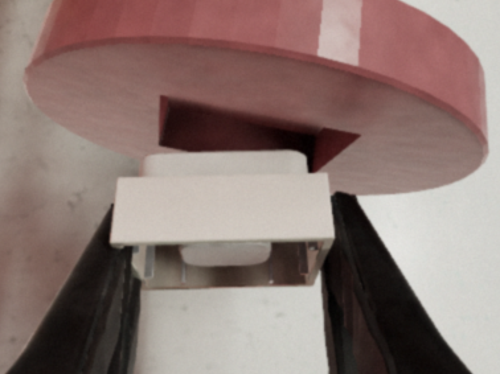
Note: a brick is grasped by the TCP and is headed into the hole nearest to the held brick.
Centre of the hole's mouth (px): (247, 141)
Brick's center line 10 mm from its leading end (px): (225, 240)
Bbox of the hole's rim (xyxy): [158, 94, 362, 175]
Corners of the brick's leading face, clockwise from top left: (137, 152), (308, 148), (295, 204), (157, 207)
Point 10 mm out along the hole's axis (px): (238, 196)
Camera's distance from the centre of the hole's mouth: 10.6 cm
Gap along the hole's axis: 8 mm
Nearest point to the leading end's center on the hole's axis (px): (240, 183)
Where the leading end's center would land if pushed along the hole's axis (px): (232, 138)
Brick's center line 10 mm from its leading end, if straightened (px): (214, 241)

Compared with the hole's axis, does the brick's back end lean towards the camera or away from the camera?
Towards

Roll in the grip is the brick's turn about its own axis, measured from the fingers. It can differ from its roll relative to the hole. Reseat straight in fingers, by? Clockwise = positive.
+2°

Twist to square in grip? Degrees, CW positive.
+2°

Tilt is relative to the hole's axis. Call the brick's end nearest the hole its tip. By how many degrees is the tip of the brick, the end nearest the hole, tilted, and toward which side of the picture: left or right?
10° to the left

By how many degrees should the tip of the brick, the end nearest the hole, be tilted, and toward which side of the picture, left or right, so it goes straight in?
10° to the right

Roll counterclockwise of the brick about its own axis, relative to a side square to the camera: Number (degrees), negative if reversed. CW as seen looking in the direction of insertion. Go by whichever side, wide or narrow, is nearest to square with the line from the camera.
1

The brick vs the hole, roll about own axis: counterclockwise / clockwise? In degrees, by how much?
Counterclockwise, 9 deg
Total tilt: 13 deg
